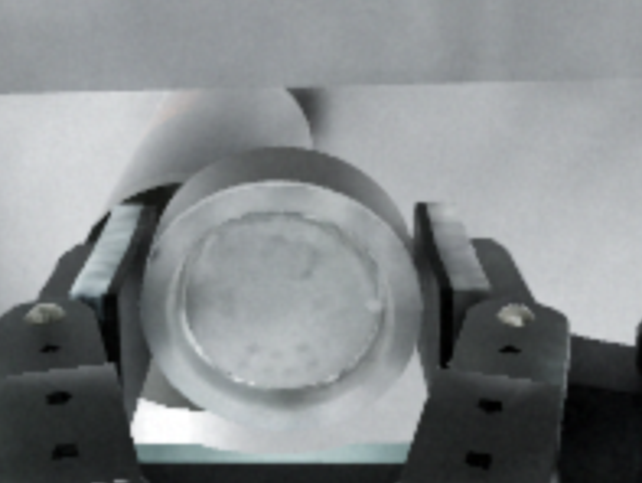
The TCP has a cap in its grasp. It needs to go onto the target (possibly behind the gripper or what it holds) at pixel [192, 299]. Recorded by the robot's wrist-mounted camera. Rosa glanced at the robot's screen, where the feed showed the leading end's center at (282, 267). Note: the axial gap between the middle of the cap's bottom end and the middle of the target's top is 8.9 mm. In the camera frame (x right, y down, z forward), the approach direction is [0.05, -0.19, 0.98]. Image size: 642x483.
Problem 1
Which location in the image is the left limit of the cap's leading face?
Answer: (152, 251)
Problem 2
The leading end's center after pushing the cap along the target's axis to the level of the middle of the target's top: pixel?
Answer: (282, 245)
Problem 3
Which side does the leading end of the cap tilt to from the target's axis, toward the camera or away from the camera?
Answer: toward
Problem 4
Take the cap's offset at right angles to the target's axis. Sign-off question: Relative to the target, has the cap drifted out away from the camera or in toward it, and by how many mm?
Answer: In toward the camera, 11.3 mm
